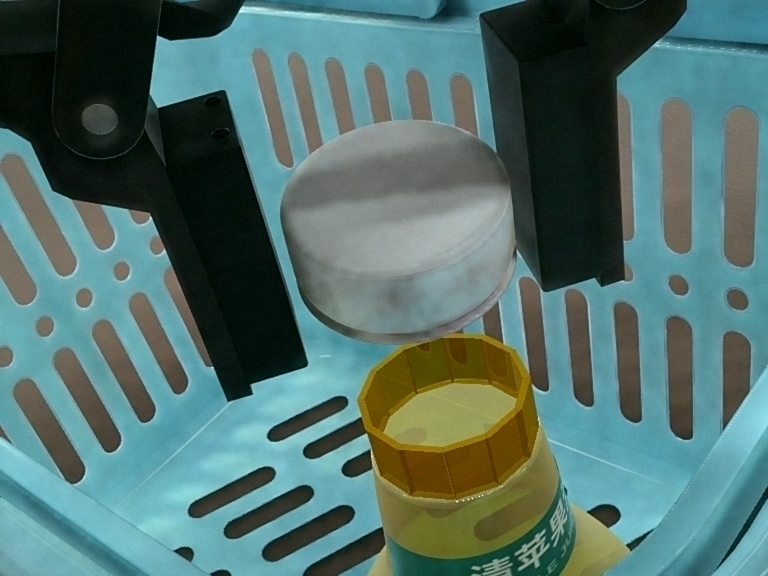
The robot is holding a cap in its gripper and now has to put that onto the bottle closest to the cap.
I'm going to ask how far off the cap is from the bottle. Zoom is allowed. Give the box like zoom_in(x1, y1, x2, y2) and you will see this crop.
zoom_in(290, 116, 750, 576)
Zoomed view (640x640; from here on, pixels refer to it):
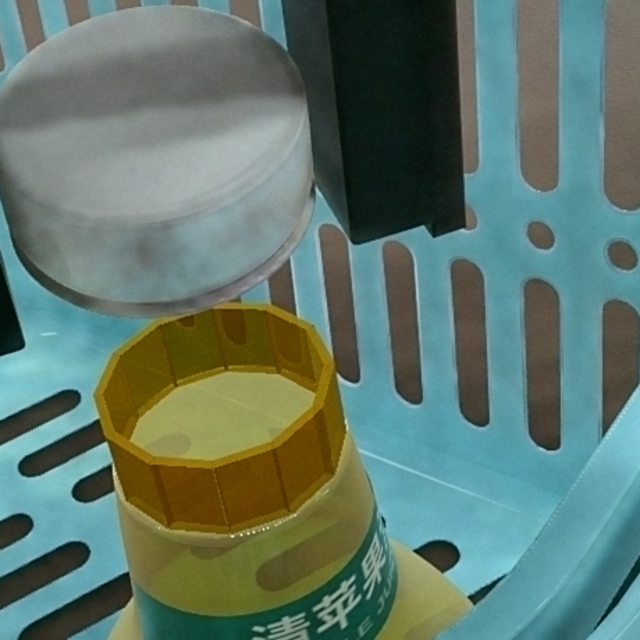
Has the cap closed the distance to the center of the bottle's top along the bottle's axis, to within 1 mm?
no
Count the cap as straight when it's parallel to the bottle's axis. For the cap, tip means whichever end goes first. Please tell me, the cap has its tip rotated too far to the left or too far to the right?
Too far to the left.
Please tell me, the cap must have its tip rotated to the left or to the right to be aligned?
To the right.
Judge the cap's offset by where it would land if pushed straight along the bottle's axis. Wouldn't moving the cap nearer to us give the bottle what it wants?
Yes
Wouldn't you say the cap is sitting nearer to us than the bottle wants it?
No
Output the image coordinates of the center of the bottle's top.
(212, 379)
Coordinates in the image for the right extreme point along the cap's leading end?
(311, 168)
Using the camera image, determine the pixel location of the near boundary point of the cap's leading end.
(187, 317)
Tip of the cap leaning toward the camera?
No
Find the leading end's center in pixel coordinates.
(160, 201)
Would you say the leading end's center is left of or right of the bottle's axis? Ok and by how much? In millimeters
0.9 mm left
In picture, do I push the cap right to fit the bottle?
Yes
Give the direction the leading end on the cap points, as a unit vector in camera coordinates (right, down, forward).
[0.14, 0.67, 0.73]
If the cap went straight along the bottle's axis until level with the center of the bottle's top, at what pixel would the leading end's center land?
(201, 361)
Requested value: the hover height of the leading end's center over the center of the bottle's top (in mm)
27.4
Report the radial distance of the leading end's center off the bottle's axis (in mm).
4.2
